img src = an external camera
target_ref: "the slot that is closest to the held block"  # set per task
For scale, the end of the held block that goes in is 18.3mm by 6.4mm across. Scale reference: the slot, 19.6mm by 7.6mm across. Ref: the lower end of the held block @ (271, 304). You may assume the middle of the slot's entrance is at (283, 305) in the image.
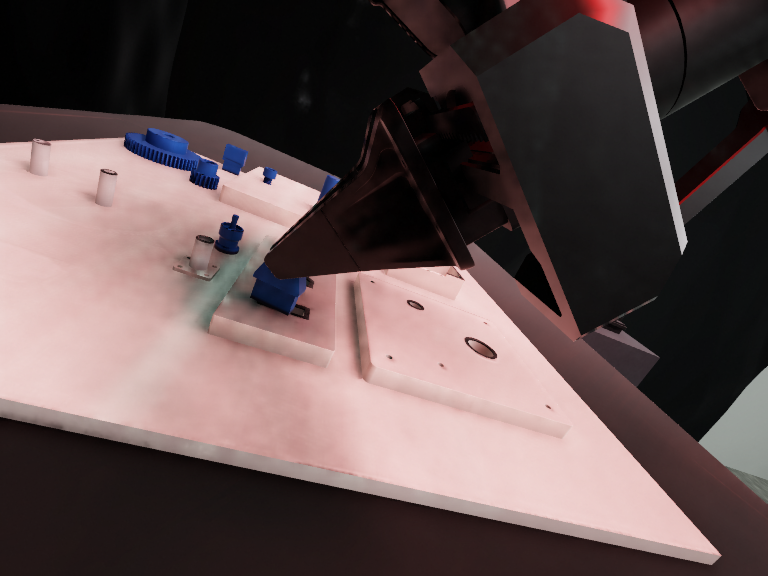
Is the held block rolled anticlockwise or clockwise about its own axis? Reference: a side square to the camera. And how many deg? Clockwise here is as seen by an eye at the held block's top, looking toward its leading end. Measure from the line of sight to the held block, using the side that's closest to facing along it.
clockwise, 15°

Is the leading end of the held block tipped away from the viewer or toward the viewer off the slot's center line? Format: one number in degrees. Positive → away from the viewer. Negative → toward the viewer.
0

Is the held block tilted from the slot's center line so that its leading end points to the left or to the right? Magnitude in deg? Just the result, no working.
left, 1°

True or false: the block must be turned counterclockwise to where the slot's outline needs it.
True

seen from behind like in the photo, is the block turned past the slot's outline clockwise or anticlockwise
clockwise

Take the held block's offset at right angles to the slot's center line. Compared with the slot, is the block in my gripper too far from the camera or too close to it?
It's too close to the camera.

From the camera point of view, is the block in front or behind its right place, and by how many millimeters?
In front, 4.3 mm

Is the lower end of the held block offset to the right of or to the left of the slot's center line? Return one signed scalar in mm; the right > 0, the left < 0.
-5.2

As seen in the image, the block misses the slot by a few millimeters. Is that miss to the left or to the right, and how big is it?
To the left, 5.2 mm

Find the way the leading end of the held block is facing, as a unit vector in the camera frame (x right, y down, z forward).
[-0.41, 0.86, 0.31]

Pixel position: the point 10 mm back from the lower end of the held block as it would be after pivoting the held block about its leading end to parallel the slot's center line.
(278, 284)
